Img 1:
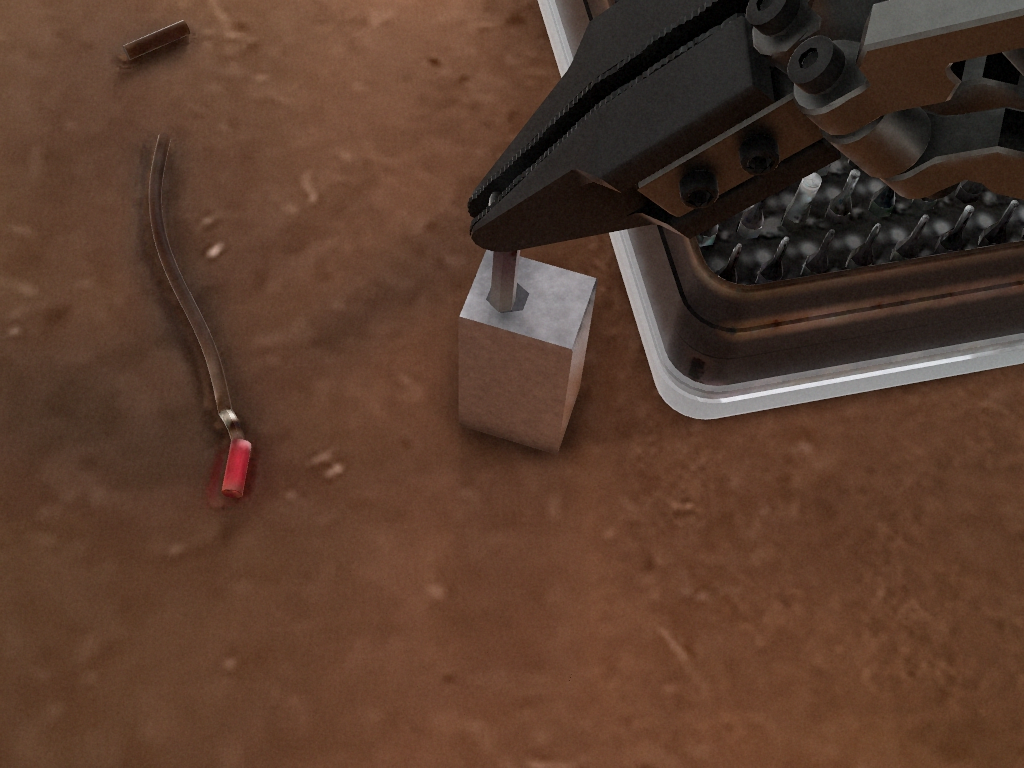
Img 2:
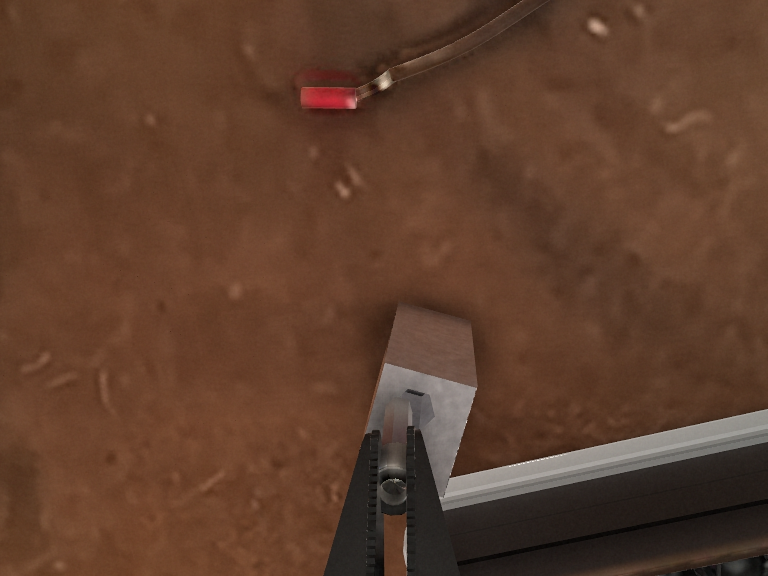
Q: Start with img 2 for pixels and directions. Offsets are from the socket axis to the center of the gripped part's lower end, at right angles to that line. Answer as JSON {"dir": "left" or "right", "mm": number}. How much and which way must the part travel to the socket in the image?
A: {"dir": "right", "mm": 2.4}
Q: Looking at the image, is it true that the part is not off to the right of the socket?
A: Yes
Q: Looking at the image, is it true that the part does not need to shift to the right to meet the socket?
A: No
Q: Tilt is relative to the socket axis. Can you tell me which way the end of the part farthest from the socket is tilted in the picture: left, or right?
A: Right
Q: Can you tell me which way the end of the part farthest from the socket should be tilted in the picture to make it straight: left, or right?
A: Left
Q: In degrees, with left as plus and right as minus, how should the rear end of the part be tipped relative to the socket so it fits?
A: +2°
